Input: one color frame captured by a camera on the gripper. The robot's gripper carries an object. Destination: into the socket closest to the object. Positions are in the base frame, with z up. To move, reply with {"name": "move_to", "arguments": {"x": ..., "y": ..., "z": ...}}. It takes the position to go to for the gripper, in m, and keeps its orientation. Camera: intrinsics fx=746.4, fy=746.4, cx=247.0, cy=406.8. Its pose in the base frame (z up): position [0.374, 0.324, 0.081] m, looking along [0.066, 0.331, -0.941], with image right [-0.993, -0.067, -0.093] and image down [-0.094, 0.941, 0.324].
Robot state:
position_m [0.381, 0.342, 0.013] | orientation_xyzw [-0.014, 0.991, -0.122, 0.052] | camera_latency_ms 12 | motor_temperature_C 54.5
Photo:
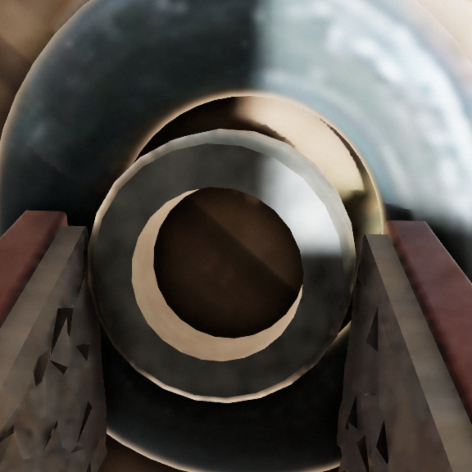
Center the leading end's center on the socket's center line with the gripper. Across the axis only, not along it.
{"name": "move_to", "arguments": {"x": 0.380, "y": 0.341, "z": 0.013}}
